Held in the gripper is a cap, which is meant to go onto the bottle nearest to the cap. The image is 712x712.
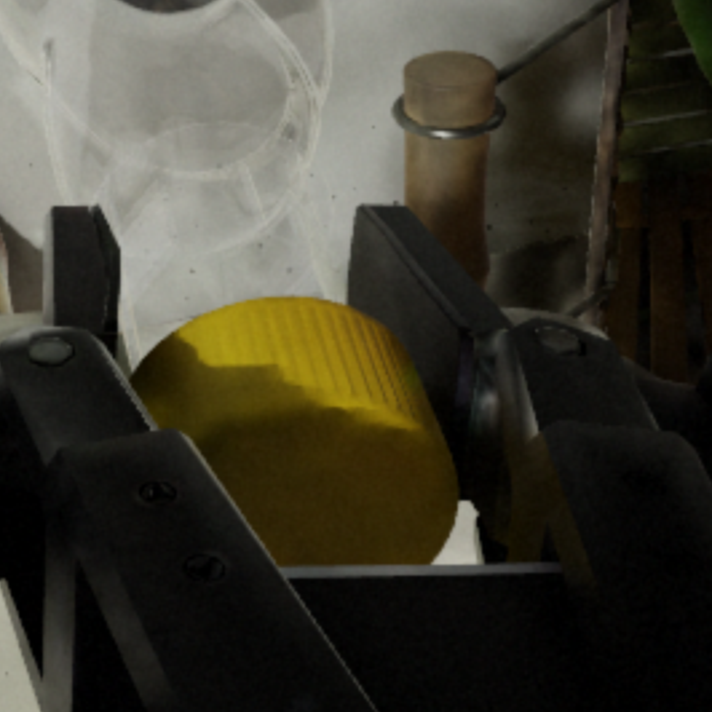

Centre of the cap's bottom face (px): (267, 412)
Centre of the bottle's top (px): (234, 320)
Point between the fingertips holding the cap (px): (224, 266)
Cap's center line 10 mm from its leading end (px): (286, 479)
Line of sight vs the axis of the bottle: 43°
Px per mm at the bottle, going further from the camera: 6.2
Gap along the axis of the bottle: 11 mm
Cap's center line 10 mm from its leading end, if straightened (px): (286, 480)
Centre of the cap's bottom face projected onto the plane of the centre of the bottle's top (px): (248, 345)
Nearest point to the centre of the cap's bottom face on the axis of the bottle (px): (252, 387)
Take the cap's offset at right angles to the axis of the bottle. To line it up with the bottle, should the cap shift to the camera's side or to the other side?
the camera's side
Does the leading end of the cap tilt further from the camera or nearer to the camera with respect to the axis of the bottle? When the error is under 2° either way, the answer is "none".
none
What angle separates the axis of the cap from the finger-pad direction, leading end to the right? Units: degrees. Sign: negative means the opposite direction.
-1
